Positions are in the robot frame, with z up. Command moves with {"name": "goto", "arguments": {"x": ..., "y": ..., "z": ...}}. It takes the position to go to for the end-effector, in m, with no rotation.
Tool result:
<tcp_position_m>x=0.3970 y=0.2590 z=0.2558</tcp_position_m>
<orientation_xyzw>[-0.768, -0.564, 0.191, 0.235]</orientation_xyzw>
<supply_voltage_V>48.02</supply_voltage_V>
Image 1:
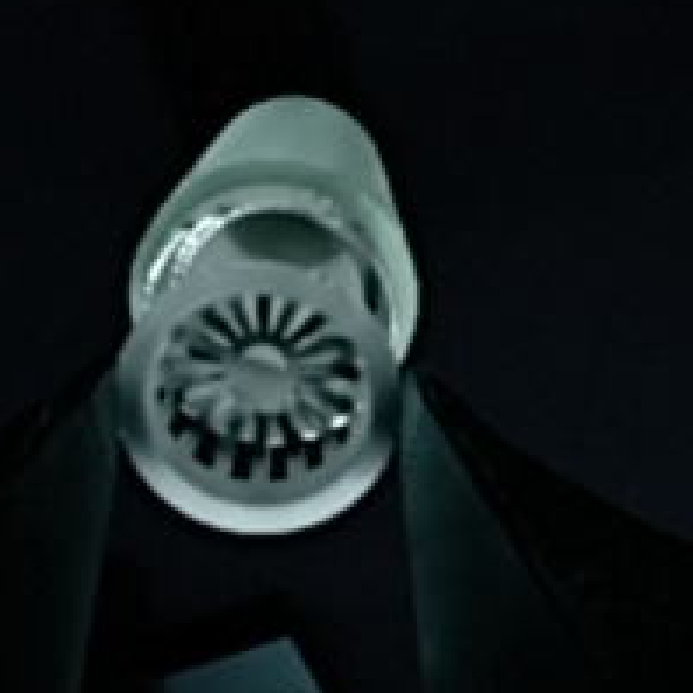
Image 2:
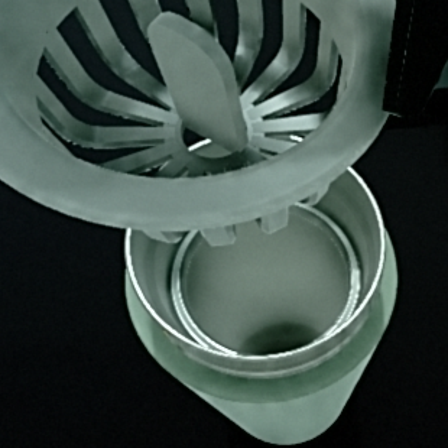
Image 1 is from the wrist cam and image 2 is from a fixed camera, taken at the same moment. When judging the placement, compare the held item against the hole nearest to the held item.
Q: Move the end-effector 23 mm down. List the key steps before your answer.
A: Now at x=0.3970 y=0.2590 z=0.2558
Move by x=0.0000 y=0.0000 z=-0.0230
x: 0.3970 + 0.0000 = 0.3970
y: 0.2590 + 0.0000 = 0.2590
z: 0.2558 - 0.0230 = 0.2328
Answer: {"name": "goto", "arguments": {"x": 0.3970, "y": 0.2590, "z": 0.2328}}
